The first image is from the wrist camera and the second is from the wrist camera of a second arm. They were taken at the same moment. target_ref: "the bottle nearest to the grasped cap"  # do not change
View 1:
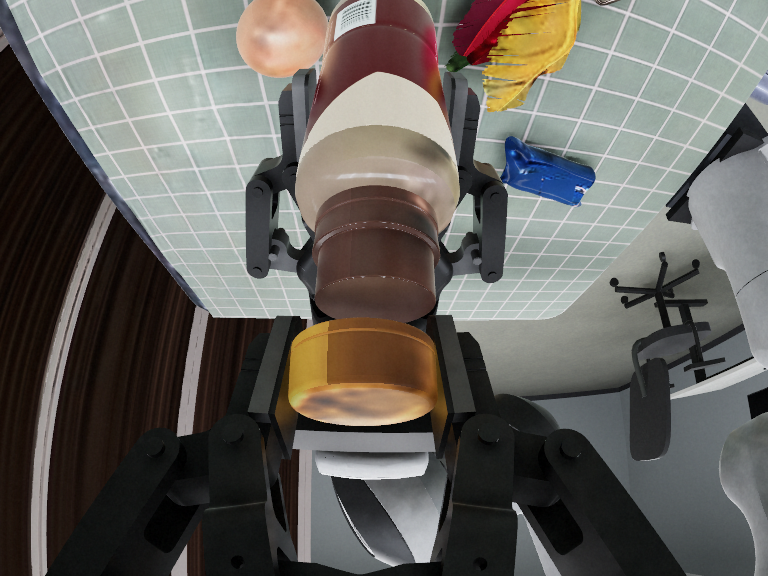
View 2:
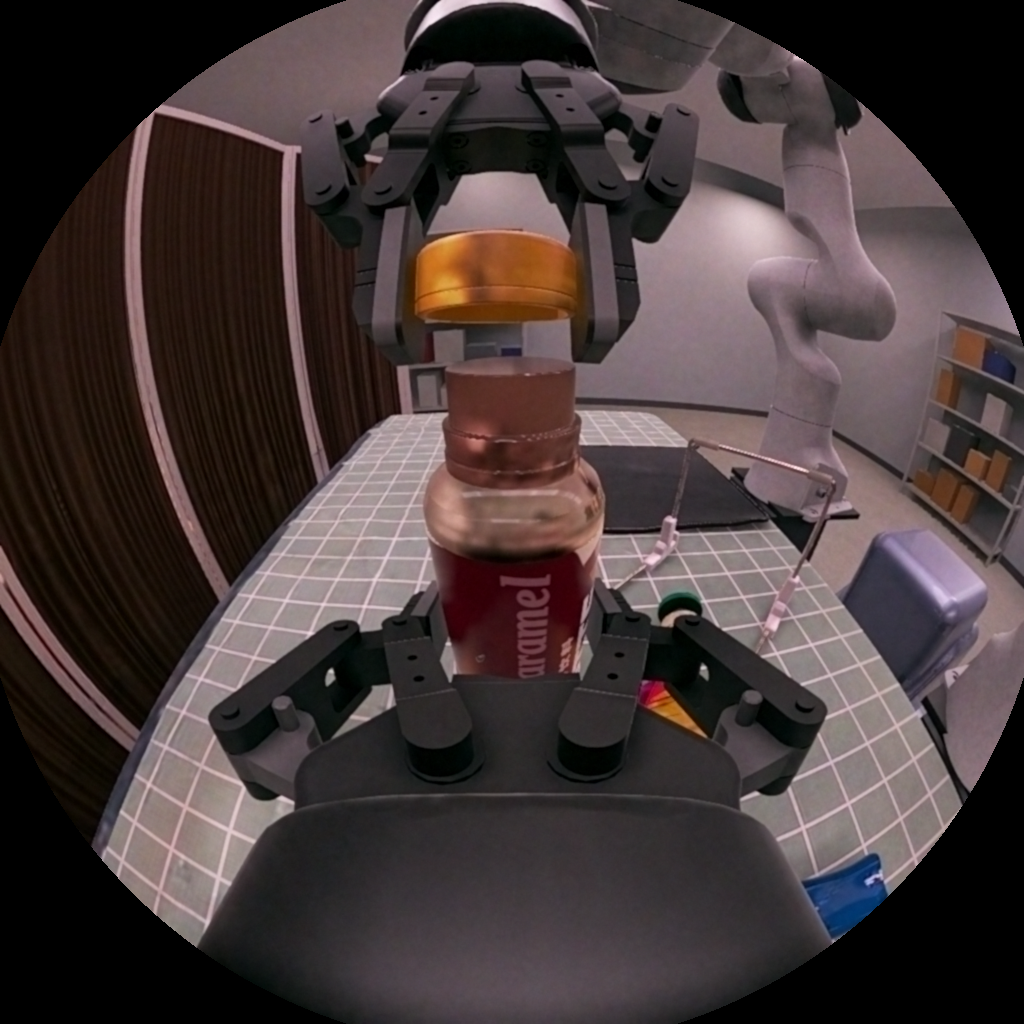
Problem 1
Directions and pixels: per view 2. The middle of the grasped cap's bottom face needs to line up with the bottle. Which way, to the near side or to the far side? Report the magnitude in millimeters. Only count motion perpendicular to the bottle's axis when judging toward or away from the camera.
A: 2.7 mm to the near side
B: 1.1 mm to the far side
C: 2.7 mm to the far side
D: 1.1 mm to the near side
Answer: C
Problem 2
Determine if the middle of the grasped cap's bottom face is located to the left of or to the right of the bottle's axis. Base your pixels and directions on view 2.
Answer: Left
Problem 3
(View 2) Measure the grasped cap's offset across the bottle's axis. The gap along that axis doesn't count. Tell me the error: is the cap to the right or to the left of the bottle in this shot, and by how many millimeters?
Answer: To the left, 3.3 millimeters
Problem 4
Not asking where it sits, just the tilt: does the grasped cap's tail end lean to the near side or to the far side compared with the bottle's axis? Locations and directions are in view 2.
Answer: Far side
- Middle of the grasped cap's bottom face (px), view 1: x=363, y=352
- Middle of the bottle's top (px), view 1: x=375, y=305
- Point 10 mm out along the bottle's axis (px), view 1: x=374, y=338
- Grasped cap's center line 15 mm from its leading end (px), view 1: x=363, y=403
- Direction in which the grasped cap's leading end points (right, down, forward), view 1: [-0.02, -0.83, 0.56]
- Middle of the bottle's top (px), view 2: x=510, y=363
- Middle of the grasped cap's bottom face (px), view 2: x=496, y=314
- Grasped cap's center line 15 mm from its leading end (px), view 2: x=496, y=259
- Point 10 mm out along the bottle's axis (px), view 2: x=509, y=326
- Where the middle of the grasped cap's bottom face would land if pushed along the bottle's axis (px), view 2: x=497, y=365
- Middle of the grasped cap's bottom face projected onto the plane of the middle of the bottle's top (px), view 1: x=363, y=309
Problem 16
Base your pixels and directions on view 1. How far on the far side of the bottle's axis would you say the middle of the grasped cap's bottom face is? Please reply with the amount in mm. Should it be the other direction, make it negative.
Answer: 2.8
